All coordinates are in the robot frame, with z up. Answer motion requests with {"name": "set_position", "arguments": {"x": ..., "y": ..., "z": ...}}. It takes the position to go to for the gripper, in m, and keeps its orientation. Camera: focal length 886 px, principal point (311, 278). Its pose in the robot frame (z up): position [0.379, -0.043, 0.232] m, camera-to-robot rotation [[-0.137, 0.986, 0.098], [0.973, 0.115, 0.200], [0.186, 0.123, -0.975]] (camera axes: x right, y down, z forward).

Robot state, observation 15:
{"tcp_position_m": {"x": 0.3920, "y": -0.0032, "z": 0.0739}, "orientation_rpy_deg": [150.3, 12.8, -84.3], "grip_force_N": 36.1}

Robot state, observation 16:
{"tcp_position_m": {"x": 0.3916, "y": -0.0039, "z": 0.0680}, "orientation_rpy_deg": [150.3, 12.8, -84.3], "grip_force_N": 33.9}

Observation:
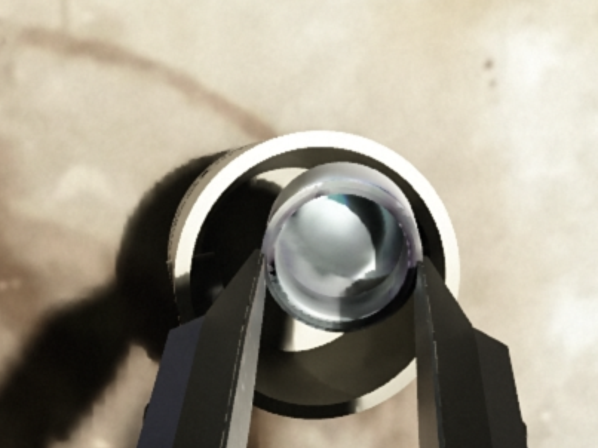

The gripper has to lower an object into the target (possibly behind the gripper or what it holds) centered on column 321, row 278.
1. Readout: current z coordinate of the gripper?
0.0680
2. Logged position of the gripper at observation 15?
{"x": 0.3920, "y": -0.0032, "z": 0.0739}
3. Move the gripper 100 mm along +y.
{"name": "set_position", "arguments": {"x": 0.3916, "y": 0.0961, "z": 0.0680}}
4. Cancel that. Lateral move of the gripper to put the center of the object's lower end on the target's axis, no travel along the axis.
{"name": "set_position", "arguments": {"x": 0.4018, "y": -0.0047, "z": 0.0680}}
